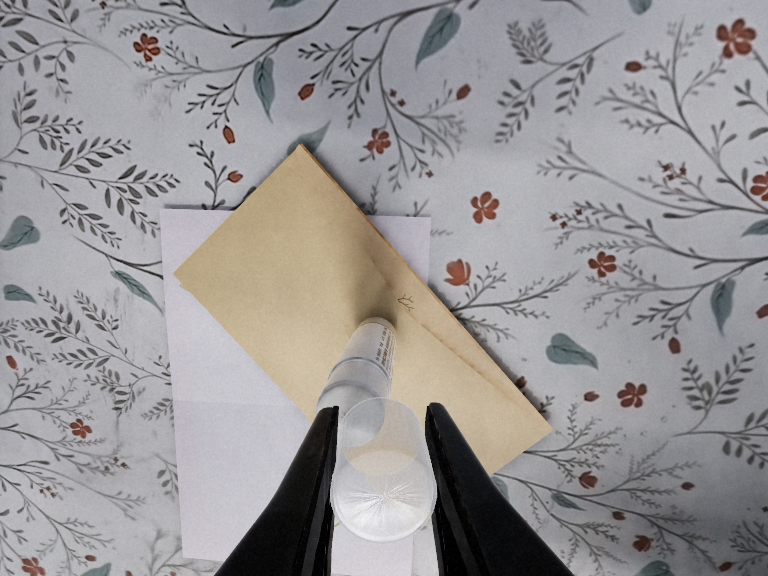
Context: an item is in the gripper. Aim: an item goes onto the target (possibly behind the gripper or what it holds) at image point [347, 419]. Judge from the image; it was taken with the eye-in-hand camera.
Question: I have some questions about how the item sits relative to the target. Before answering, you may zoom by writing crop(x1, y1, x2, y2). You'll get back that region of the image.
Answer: crop(270, 330, 480, 540)
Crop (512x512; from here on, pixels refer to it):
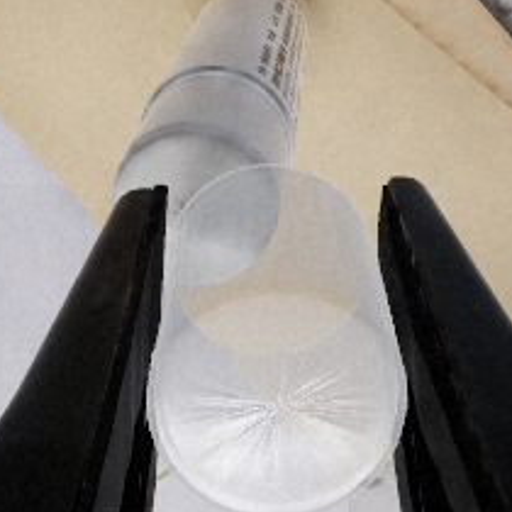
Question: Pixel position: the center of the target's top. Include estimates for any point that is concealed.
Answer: (190, 217)
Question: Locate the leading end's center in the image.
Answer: (270, 261)
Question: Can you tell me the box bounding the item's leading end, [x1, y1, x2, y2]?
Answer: [165, 162, 374, 357]
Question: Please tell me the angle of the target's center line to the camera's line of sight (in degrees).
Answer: 31°
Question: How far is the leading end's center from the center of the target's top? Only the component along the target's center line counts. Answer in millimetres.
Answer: 7 mm
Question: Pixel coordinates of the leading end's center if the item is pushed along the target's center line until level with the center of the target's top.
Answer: (274, 232)
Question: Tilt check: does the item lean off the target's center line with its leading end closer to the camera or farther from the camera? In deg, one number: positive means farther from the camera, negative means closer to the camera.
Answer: 2
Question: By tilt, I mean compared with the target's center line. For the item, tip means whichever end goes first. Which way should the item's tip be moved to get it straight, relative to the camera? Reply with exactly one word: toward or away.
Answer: toward
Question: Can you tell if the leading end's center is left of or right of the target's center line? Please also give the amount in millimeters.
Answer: right, 11 mm
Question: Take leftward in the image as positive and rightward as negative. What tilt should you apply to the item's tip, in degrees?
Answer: -6°
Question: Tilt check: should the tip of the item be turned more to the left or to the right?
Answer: right
